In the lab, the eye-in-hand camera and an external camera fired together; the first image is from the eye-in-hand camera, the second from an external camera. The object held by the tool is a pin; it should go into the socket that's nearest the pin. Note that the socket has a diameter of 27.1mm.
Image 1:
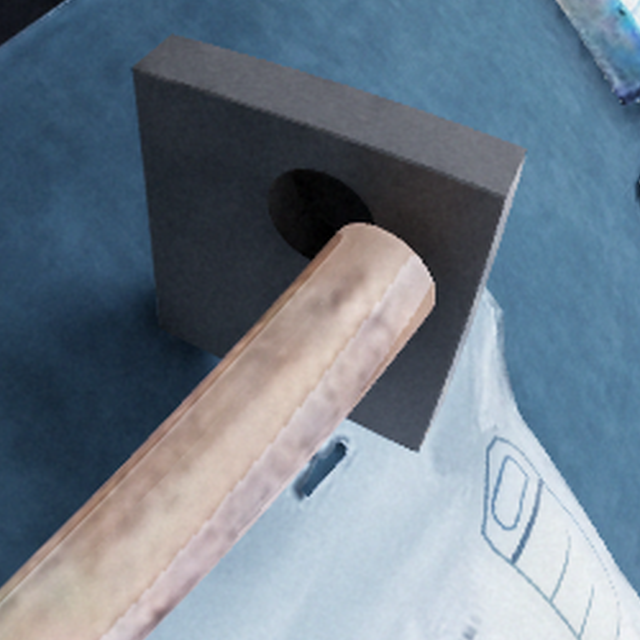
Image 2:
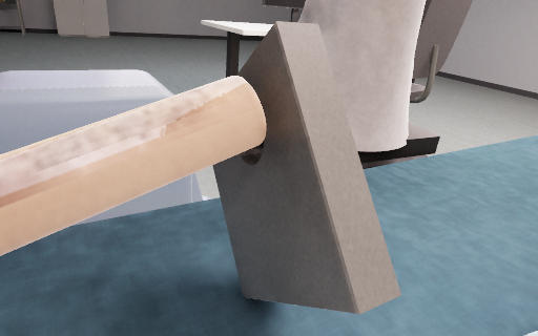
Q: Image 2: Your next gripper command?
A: Swing the pin's rear end 15 degrees toward the top of the picture and 6 degrees toward the viewer, pivoting on its leading end. Move the pin 8.5 mm toward the bottom of the picture and 17.4 mm away from the viewer. Then push it straight in.
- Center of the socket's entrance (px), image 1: (320, 220)
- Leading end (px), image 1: (390, 263)
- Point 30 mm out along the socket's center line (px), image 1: (255, 309)
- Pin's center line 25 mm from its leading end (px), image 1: (318, 349)
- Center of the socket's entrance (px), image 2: (247, 132)
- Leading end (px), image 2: (250, 109)
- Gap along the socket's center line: 6.4 mm
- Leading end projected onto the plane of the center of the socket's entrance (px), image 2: (266, 107)
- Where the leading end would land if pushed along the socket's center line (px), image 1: (401, 245)
